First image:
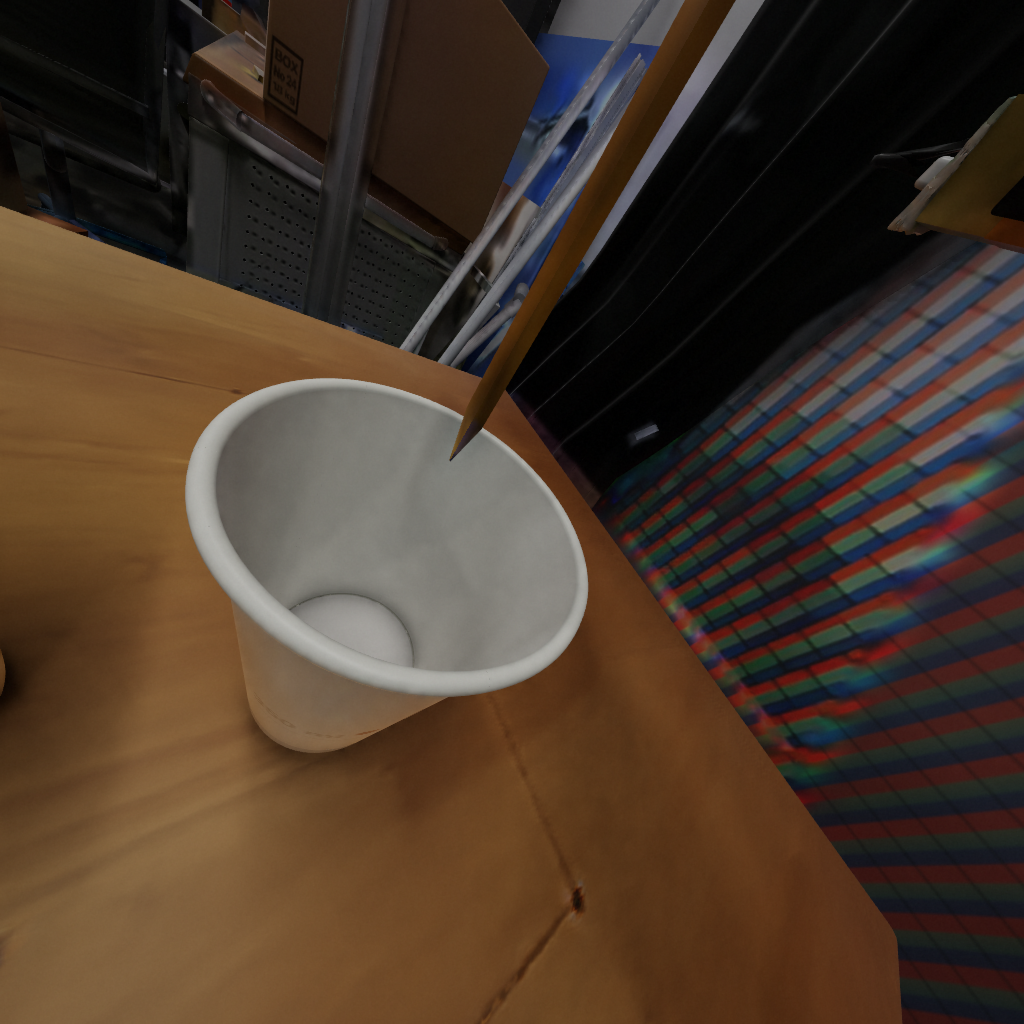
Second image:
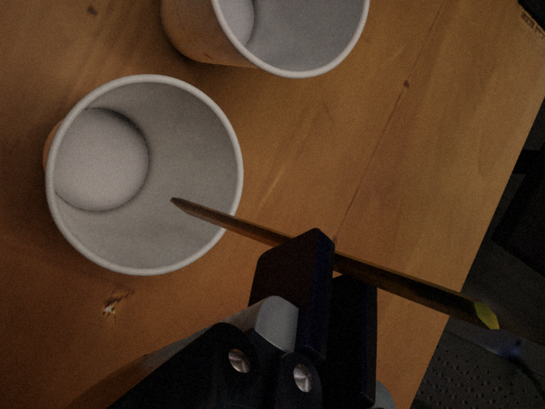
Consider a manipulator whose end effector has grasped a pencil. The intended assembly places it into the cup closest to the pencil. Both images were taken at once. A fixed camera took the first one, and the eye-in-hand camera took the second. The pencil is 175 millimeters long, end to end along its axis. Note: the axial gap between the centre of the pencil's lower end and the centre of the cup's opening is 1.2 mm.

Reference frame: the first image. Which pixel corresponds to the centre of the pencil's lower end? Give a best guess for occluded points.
(449, 460)
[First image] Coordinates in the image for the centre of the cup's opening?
(443, 493)
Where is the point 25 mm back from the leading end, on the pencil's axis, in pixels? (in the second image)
(191, 209)
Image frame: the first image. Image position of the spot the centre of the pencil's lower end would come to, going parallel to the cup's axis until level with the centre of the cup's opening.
(448, 463)
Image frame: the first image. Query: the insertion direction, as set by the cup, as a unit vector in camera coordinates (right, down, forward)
[-0.53, 0.64, 0.56]
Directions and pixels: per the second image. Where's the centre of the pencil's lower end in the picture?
(170, 201)
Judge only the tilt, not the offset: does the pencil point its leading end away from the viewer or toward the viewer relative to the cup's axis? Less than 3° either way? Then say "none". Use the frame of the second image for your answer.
none
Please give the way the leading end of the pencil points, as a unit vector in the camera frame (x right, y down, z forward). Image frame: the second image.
[-0.50, -0.13, 0.86]
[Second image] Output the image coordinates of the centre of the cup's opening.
(153, 178)
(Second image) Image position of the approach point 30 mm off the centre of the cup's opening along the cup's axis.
(177, 185)
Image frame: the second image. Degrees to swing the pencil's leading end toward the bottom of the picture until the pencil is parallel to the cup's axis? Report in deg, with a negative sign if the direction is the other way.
-1
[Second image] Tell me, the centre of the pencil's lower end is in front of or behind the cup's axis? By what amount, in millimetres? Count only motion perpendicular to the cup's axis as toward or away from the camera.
10.7 mm behind
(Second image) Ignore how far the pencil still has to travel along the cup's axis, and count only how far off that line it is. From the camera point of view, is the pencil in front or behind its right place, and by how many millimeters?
Behind, 10.7 mm
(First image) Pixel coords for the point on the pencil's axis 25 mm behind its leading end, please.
(495, 379)
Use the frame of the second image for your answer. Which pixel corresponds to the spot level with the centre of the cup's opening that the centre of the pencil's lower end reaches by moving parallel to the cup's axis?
(169, 201)
